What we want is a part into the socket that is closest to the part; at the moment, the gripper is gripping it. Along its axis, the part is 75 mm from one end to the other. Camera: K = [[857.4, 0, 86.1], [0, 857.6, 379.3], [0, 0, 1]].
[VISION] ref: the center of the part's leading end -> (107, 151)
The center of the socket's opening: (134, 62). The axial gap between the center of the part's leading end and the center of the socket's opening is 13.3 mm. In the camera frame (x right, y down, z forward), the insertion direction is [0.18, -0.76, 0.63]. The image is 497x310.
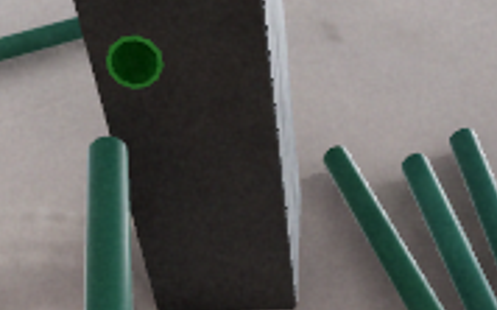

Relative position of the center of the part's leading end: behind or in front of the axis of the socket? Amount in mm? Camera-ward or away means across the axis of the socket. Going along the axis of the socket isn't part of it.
Behind, 4.5 mm

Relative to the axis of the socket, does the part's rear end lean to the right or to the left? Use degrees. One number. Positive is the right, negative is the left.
+10

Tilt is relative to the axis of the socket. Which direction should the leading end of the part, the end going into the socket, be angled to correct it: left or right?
right

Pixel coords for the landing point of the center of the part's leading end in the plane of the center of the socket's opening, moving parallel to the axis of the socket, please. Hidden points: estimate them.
(123, 91)

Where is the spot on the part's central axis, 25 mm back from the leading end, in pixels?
(108, 298)

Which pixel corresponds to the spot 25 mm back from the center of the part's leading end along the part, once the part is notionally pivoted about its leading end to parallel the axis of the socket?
(69, 291)

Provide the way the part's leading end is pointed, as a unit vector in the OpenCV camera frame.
[0.01, -0.79, 0.62]
